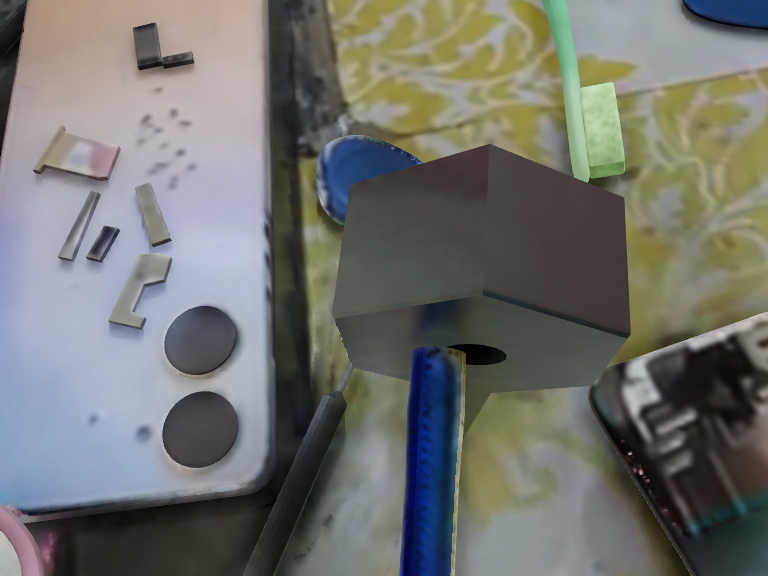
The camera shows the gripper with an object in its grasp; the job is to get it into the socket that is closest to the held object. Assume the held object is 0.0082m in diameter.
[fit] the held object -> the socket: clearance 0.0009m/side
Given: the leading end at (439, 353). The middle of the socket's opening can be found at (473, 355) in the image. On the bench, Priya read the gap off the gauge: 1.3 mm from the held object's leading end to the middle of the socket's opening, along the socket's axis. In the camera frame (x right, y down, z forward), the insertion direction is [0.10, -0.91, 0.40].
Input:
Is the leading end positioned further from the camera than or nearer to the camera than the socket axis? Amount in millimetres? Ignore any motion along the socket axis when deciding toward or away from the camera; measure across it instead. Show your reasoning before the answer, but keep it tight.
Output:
Leading end at (439, 353), socket at (473, 355)
Gap along the axis ≈ 1.3 mm
Pushed straight in, it lands at (439, 344)
Its miss has a component of 7.8 px nearer to the camera
Scale that way ≈ 2.15 px/mm
Offset = 7.8 / 2.15 = 3.6 mm
=> Nearer, 3.6 mm
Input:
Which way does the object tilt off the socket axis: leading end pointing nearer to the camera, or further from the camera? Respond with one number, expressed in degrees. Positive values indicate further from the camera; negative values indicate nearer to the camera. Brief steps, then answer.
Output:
If it were straight, the object would be seen about 72° from end-on
It's seen about 76° from end-on
Its tail end leans 76 - 72 = 4° further from the camera, so its leading end points nearer to the camera
=> -4
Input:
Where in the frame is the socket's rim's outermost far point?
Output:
(472, 365)
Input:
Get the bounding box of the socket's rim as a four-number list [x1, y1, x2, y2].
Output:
[440, 344, 506, 365]
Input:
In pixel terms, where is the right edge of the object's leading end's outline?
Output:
(466, 354)
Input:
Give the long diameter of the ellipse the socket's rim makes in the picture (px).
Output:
66 px
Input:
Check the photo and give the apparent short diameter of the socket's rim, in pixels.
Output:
21 px
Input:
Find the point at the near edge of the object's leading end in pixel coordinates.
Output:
(438, 346)
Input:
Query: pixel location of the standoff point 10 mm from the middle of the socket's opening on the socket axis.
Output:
(470, 419)
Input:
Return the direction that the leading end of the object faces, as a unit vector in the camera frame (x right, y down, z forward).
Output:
[0.08, -0.94, 0.33]
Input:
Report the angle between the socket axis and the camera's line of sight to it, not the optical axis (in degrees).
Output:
71 deg
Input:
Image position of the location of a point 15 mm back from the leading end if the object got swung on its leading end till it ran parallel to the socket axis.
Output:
(431, 455)
